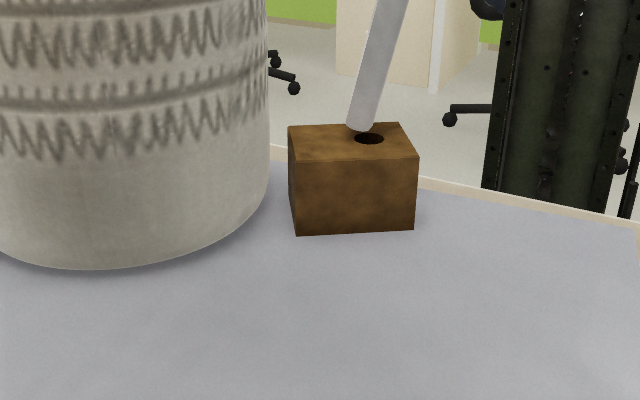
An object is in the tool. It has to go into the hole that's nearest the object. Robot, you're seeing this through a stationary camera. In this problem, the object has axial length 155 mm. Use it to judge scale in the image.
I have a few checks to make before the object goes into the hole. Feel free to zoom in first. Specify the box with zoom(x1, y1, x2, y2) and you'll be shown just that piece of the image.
zoom(280, 40, 410, 170)
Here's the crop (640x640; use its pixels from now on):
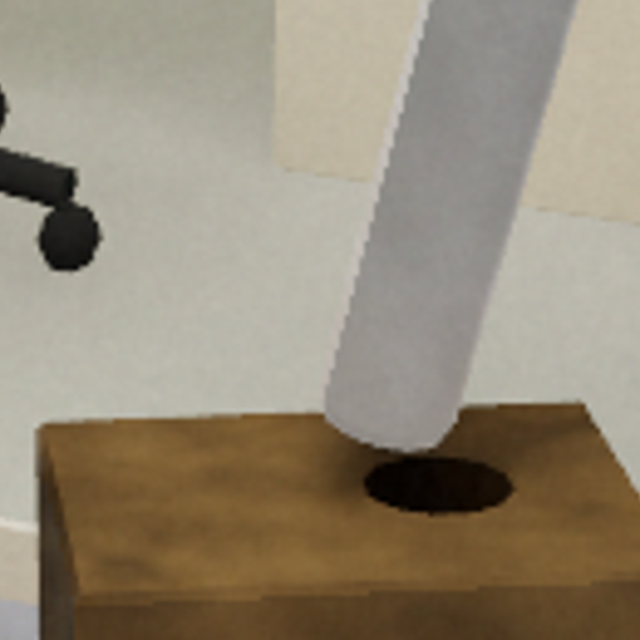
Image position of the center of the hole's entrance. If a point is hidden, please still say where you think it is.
(438, 485)
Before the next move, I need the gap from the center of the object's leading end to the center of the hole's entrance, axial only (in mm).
3.1
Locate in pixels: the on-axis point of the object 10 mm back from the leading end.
(425, 266)
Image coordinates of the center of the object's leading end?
(379, 427)
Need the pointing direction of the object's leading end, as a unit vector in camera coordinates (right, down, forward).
[-0.22, 0.83, 0.51]
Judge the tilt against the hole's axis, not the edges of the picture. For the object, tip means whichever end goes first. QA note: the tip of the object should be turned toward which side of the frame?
Right
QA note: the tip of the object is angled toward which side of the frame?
Left
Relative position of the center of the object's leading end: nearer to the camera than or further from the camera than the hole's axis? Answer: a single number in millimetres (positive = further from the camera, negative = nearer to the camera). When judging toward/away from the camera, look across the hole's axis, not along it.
0.7
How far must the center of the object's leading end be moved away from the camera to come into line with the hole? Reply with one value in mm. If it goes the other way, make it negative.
-0.7
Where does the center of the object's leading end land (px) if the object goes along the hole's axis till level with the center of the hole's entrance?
(378, 478)
